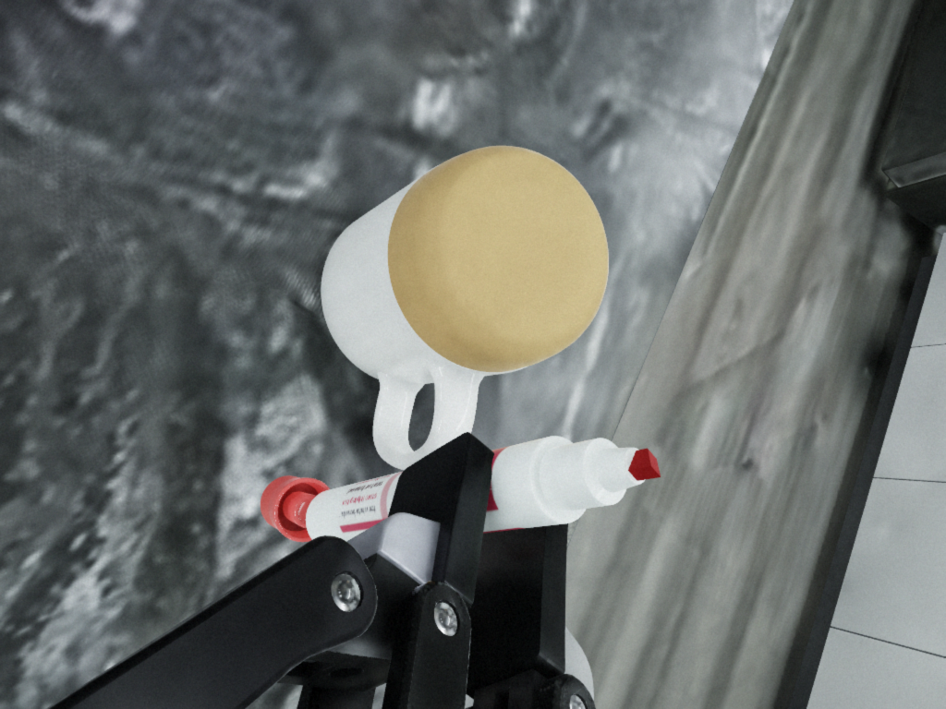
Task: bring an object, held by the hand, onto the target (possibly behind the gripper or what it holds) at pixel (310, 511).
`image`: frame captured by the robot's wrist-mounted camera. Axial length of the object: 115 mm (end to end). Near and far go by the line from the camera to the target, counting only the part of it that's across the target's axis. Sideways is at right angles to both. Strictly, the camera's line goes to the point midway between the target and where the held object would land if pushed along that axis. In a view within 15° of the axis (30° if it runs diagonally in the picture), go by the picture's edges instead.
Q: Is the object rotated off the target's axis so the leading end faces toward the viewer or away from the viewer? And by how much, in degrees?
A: toward, 6°
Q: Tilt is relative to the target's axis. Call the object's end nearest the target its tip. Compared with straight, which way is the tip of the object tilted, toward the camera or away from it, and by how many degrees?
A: Toward the camera, 6°
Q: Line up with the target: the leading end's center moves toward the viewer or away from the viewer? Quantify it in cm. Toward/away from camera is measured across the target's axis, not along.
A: toward, 0.6 cm
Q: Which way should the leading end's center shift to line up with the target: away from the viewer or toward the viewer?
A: toward
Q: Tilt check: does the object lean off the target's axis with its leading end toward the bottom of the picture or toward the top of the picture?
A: down
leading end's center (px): (331, 519)
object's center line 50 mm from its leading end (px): (433, 501)
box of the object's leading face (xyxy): [304, 489, 357, 550]
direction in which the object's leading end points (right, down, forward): [-0.63, 0.25, 0.74]
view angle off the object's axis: 29°
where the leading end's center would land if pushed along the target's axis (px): (327, 518)
